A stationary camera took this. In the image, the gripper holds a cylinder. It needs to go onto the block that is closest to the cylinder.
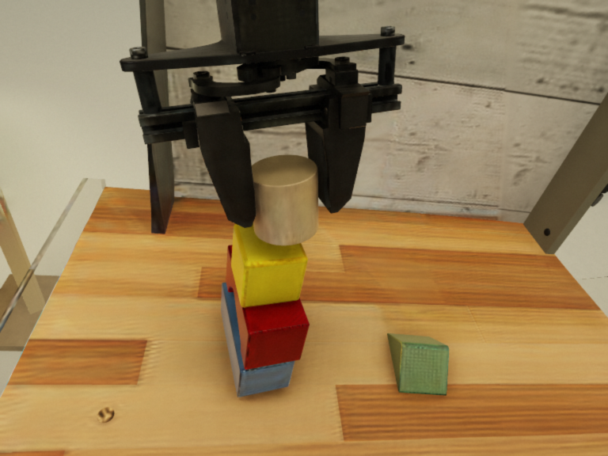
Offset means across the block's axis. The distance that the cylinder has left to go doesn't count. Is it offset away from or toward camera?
Away
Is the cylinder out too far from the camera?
Yes
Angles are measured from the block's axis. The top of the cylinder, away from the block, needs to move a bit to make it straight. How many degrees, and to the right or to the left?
11° to the right
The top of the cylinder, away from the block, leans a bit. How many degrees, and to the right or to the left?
11° to the left
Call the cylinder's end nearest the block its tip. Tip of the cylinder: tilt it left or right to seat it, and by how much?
Left by 11°
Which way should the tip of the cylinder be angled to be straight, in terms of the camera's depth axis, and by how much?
Away from the camera, 6°
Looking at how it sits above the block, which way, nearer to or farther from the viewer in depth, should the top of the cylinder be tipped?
Toward the viewer
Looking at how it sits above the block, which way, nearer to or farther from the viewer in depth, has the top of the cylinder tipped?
Away from the viewer
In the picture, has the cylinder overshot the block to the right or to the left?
It has overshot to the right.
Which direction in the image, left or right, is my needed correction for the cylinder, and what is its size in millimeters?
Left, 7 mm
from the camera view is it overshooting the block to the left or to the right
to the right
